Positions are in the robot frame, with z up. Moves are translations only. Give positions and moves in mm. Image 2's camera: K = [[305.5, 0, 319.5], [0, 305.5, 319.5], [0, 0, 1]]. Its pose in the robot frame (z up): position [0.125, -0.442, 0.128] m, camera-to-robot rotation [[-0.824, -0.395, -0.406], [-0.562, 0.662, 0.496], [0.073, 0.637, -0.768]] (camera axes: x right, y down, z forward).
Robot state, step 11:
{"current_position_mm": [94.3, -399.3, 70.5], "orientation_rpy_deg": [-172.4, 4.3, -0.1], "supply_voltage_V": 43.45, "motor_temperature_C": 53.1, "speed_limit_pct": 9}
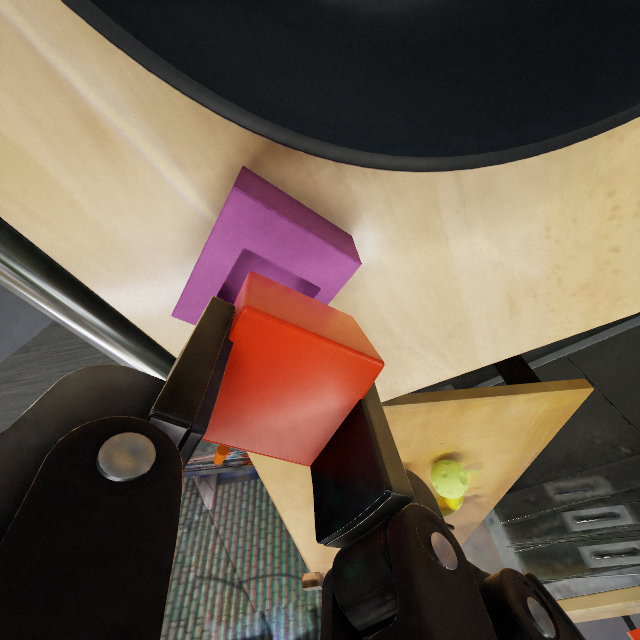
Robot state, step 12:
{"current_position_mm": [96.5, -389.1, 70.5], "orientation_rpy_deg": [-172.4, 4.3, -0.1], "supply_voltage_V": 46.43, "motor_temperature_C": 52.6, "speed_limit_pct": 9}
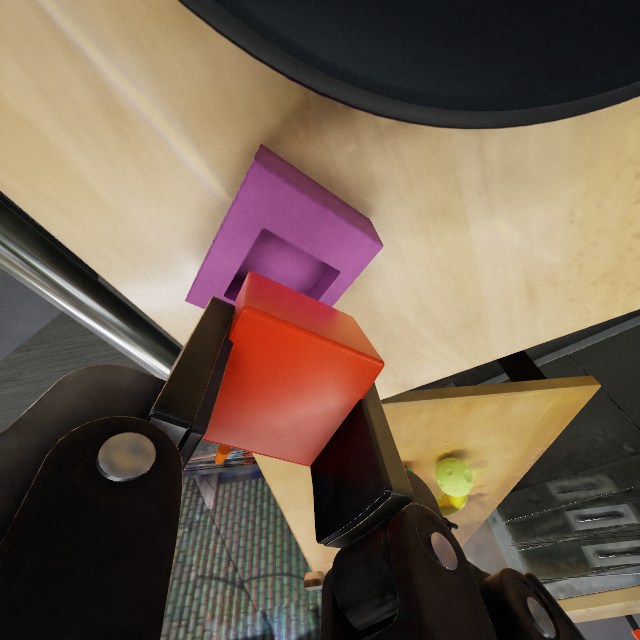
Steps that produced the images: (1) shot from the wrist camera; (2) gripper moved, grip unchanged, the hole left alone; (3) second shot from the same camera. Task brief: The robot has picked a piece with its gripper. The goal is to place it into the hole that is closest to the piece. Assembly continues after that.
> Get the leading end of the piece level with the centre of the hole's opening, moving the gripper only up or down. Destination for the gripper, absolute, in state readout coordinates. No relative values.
[96.5, -389.1, 34.1]
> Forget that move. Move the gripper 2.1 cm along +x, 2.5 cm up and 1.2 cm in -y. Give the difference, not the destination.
[21.0, -12.0, 25.0]
